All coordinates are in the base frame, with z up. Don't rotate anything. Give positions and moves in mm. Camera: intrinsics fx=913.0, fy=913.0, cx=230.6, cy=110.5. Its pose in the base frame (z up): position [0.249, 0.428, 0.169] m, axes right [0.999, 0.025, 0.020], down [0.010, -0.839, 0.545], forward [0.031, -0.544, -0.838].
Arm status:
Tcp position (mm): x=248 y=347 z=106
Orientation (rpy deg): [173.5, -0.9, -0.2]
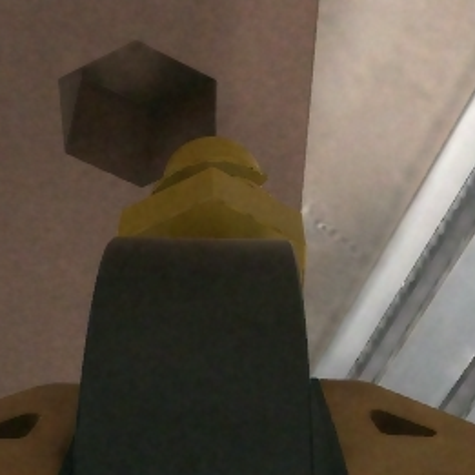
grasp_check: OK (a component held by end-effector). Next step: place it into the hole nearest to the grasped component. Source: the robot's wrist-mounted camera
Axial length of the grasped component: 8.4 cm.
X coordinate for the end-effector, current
248 mm
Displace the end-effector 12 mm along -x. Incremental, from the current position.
x=-12 y=0 z=0
